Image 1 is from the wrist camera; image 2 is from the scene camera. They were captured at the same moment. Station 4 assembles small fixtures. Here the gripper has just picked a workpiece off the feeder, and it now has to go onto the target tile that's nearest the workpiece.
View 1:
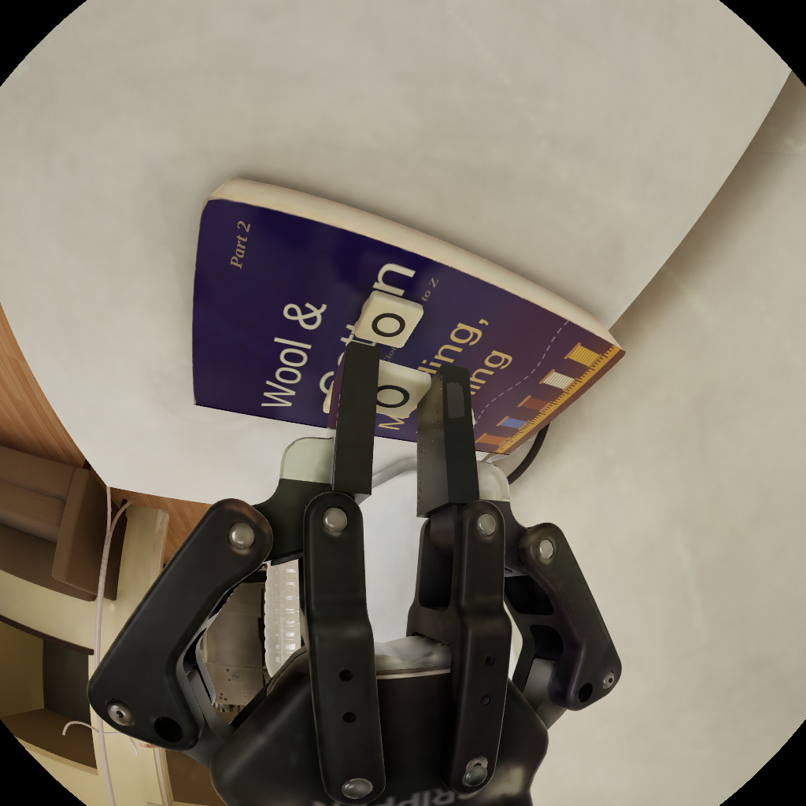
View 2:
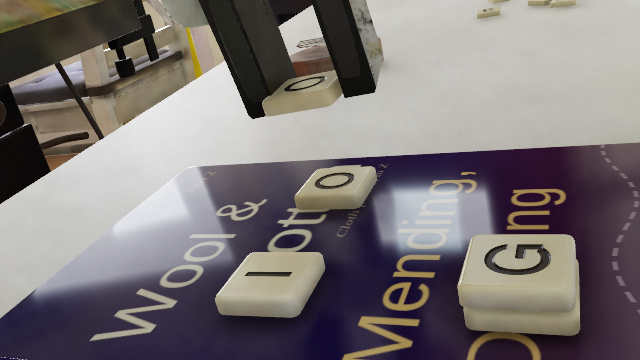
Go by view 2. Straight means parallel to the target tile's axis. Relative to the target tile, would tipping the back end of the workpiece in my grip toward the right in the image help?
Yes
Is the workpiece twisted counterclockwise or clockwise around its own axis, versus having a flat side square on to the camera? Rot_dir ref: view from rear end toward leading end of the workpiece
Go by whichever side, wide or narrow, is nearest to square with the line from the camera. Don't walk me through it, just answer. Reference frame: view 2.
clockwise
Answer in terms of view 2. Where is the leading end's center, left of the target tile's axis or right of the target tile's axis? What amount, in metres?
left, 0.0018 m
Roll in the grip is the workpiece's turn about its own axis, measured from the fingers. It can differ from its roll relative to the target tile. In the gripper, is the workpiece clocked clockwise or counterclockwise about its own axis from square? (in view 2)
clockwise
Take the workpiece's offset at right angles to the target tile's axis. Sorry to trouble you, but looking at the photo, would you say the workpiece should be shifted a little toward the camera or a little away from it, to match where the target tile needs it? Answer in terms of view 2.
away
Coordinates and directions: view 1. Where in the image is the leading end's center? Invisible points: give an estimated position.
(390, 385)
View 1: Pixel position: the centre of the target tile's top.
(388, 325)
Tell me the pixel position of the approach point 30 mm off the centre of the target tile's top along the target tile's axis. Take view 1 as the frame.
(397, 391)
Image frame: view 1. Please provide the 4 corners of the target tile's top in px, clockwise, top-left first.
(373, 296), (426, 312), (402, 350), (353, 338)
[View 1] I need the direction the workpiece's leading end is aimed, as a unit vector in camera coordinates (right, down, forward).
[-0.04, -0.79, 0.61]
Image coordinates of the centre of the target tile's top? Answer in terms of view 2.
(335, 180)
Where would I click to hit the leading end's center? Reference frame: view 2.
(310, 99)
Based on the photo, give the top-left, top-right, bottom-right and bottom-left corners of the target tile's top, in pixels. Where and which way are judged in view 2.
(315, 167), (376, 164), (356, 194), (291, 196)
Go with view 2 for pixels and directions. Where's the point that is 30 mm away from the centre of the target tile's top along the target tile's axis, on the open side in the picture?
(312, 78)
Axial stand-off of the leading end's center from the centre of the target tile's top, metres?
0.0253 m
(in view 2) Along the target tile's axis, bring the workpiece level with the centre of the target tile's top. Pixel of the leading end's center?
(329, 185)
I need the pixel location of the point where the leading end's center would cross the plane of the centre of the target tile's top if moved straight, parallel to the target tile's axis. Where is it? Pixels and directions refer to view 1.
(383, 331)
